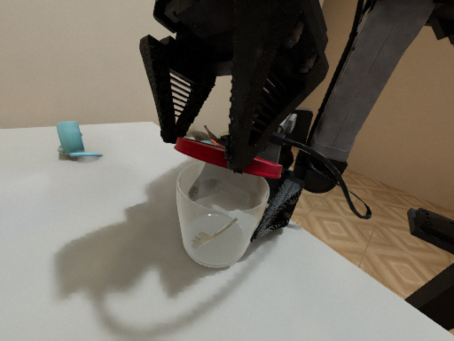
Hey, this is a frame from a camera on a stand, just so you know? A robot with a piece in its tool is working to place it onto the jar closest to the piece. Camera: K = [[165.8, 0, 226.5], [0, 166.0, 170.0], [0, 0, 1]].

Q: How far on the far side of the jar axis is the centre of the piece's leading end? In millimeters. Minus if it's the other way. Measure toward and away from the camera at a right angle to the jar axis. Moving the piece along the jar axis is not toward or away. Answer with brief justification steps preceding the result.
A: Bottom at (227, 161), jar at (224, 179)
Gap along the axis ≈ 21.0 mm
Pushed straight on, it lands at (224, 179)
Its miss has a component of 0.1 px nearer to the camera
Scale that way ≈ 0.54 px/mm
Offset = 0.1 / 0.54 = 0.2 mm
So: -0.2
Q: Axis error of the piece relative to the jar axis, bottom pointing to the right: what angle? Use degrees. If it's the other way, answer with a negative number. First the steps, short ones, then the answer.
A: Bottom at (227, 161)
10 mm back along its center line: (230, 150)
If it were straight, that would be at (229, 151)
The difference has a component of 1.3 px to the right
At about 1.09 px/mm, that's 1.3 / 1.09 = 1.2 mm
Its top leans asin(1.2 / 10) = 7° that way, so its bottom points to the left
So: -7
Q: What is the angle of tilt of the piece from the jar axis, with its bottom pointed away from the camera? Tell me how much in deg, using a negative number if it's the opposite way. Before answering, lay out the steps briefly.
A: If it were straight, the piece would be seen about 64° from end-on
It's seen about 84° from end-on
Its top leans 84 - 64 = 20° further from the camera, so its bottom points nearer to the camera
So: -20
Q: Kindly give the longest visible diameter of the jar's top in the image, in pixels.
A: 93
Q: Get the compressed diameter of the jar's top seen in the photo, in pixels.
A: 52
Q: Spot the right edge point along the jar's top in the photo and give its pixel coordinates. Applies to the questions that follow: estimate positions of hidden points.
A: (269, 186)
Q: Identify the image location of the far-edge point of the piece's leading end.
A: (226, 156)
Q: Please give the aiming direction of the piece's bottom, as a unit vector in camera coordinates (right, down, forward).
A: [-0.27, 0.95, 0.15]
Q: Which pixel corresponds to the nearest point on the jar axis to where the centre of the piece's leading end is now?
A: (227, 161)
